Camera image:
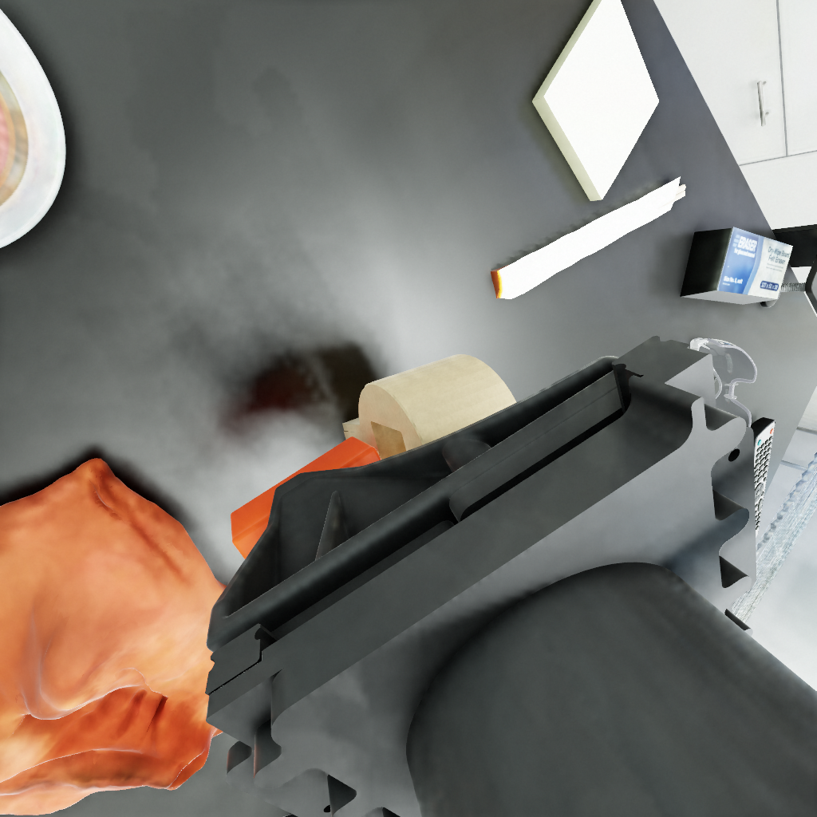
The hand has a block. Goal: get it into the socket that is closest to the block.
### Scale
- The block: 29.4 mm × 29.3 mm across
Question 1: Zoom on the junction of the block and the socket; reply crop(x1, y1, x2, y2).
crop(310, 370, 480, 540)
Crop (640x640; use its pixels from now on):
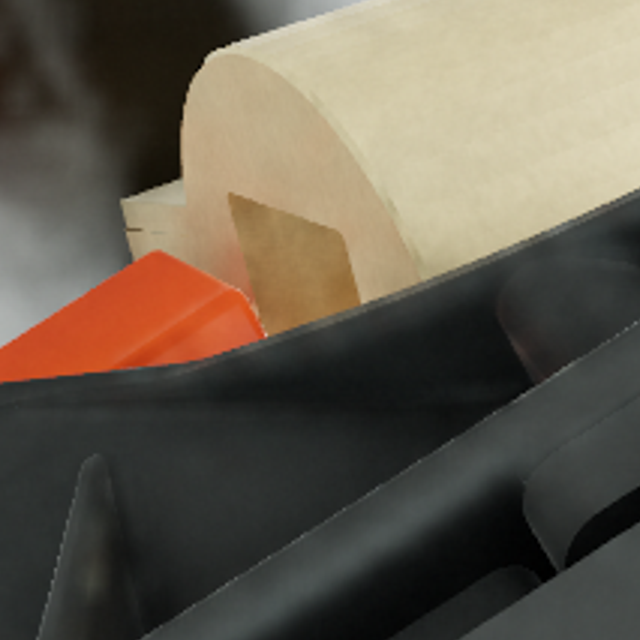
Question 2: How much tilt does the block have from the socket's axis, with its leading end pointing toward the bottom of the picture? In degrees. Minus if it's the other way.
-11
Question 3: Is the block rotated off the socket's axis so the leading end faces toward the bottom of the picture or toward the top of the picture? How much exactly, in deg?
up, 11 degrees
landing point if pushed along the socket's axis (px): (291, 353)
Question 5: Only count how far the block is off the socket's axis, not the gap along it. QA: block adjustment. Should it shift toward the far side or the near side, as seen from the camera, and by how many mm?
Near side, 9 mm
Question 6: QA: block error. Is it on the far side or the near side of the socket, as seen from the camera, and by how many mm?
Far side, 9 mm
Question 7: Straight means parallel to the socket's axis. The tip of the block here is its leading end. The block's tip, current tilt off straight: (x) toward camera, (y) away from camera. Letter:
x
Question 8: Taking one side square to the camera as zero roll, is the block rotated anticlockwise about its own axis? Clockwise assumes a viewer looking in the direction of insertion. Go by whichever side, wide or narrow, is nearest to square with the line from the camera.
no
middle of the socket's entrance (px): (313, 337)
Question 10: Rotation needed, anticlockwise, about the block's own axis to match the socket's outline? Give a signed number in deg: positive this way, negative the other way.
-2
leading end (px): (256, 368)
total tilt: 13 degrees
